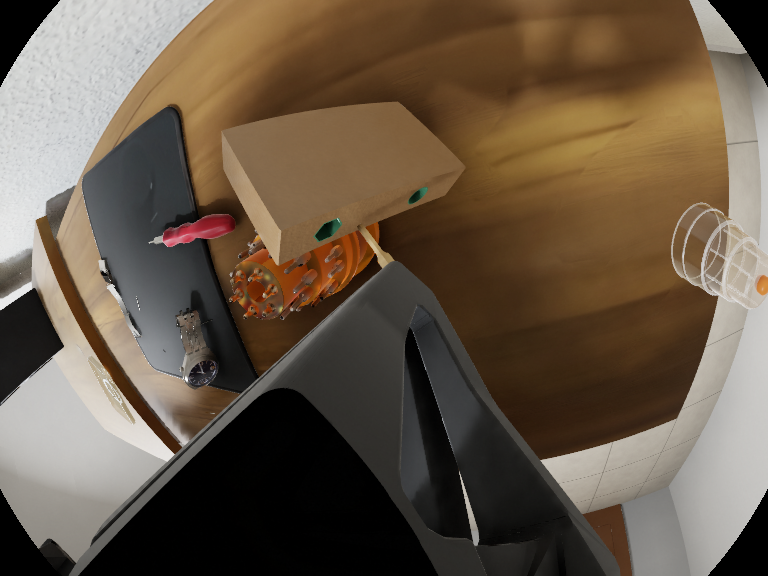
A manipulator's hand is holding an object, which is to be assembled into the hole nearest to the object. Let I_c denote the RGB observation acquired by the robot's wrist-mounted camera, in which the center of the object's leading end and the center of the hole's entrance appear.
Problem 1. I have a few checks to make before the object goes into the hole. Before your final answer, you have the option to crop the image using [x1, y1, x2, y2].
[280, 170, 410, 300]
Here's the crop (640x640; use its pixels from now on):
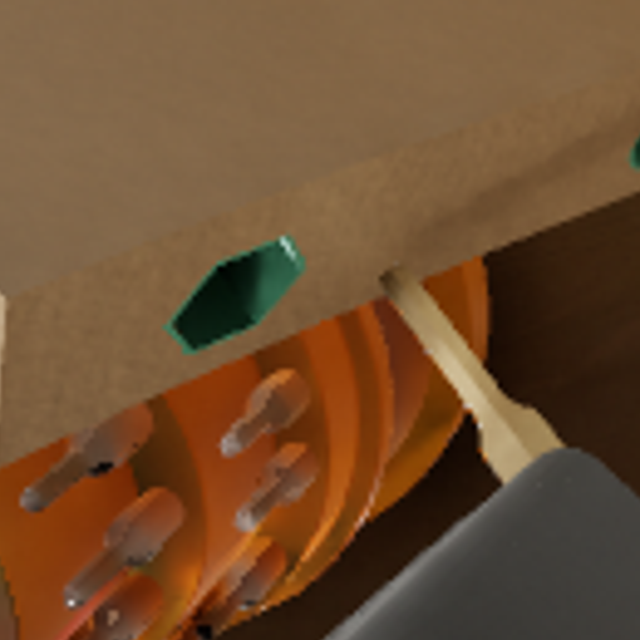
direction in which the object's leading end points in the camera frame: [-0.59, -0.81, 0.00]
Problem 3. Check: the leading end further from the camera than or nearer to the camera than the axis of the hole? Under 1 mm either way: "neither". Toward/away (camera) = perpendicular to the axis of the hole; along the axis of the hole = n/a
further
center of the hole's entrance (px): [237, 296]
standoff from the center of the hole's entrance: 0.5 mm
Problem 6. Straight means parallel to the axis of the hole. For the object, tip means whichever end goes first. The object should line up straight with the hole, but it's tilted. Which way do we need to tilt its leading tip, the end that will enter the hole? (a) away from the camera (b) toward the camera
a
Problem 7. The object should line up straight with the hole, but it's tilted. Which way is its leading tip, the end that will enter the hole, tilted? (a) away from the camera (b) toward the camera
b
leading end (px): [386, 267]
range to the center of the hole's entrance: 7.2 cm
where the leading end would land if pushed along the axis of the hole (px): [381, 260]
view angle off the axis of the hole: 65.2°
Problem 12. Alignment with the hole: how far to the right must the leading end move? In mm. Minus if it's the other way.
-6.9
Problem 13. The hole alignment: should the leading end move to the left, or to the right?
left
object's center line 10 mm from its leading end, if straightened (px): [496, 412]
